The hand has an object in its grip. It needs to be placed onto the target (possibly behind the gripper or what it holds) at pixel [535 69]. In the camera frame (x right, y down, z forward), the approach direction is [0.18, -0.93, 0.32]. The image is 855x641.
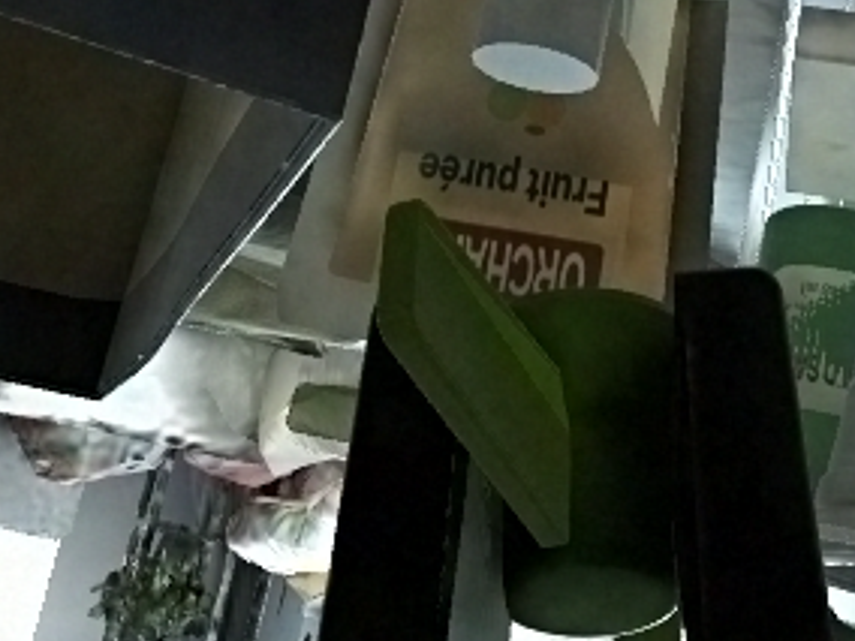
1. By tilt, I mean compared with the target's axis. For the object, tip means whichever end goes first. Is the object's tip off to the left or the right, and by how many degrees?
The left, 9°
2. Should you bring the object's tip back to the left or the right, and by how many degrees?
The right, 9°
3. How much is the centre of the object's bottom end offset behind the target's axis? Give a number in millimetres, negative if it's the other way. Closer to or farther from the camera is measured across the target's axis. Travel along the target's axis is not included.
0.1
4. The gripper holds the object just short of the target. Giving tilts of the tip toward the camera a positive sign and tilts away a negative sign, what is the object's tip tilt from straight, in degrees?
-22°
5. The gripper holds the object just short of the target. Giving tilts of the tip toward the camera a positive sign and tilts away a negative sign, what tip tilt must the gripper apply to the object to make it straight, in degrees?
+22°
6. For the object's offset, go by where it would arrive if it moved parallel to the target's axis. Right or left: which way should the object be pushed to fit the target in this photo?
It should be pushed to the left.
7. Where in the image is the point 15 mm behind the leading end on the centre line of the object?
[584, 526]
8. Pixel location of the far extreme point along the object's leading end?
[575, 399]
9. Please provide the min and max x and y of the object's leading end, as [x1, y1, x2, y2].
[464, 269, 699, 398]
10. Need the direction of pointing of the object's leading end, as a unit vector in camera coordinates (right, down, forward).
[-0.02, -0.76, 0.65]
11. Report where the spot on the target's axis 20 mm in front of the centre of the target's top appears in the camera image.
[481, 322]
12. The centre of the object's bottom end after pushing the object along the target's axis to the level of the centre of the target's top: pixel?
[630, 89]
